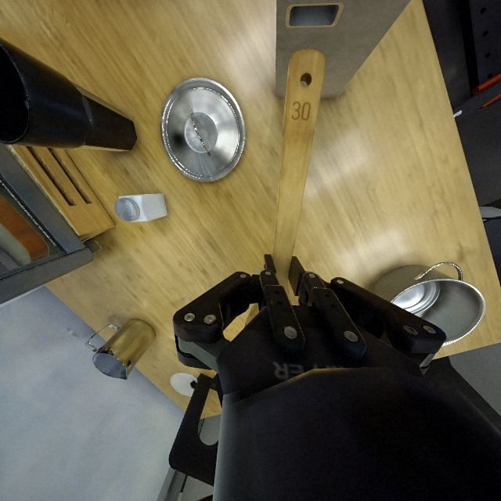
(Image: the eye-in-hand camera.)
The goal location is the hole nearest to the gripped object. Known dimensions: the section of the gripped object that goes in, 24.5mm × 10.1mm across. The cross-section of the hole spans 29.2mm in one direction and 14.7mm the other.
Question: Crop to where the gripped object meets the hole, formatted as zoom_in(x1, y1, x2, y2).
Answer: zoom_in(170, 0, 430, 260)
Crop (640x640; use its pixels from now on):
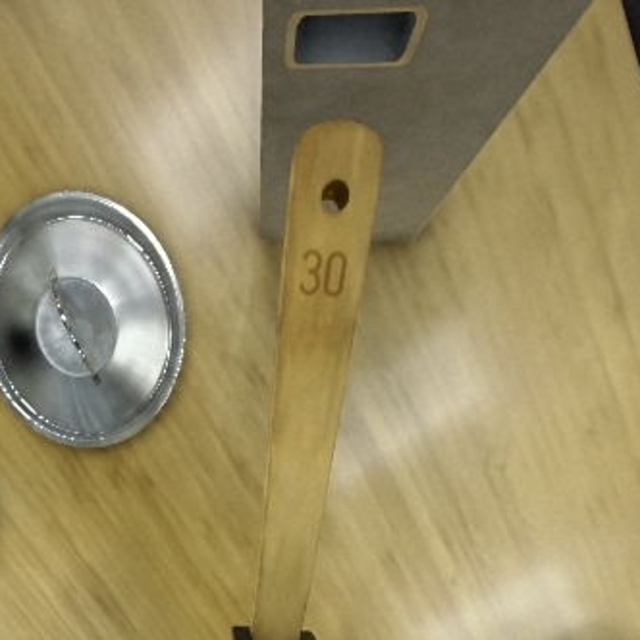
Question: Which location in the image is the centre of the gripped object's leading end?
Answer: (340, 128)
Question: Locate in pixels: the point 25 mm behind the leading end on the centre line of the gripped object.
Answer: (325, 240)
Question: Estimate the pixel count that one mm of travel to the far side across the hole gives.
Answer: 3.4
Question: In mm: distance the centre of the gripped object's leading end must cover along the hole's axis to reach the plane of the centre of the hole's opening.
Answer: 16.2 mm
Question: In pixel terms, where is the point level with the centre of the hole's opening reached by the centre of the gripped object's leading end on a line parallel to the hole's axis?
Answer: (351, 45)
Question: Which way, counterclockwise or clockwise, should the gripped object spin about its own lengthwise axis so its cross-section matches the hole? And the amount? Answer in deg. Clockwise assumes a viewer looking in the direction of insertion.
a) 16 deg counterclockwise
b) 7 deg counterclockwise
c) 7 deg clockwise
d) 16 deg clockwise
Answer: b
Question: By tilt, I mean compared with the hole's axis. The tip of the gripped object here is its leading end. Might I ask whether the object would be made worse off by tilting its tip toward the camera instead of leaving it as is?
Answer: No
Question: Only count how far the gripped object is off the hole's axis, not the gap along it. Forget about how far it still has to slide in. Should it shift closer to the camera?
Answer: Yes
